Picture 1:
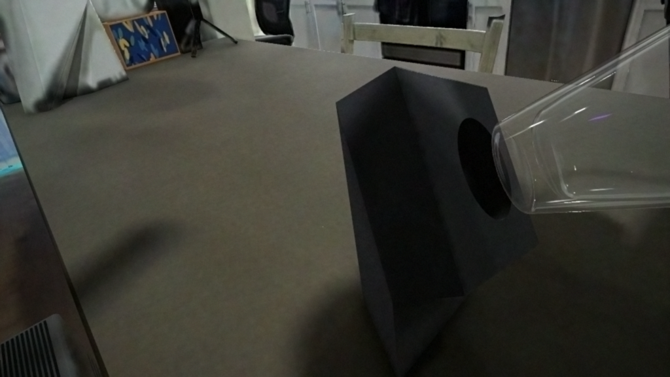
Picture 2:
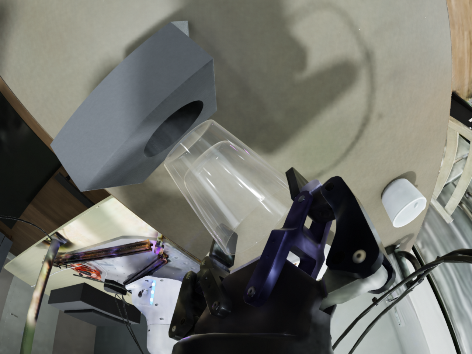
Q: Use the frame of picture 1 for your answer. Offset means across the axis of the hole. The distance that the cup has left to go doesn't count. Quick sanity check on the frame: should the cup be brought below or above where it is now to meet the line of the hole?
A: Above
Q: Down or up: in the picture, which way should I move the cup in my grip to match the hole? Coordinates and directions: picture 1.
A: up
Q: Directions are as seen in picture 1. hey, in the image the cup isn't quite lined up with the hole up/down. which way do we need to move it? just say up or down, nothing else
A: up
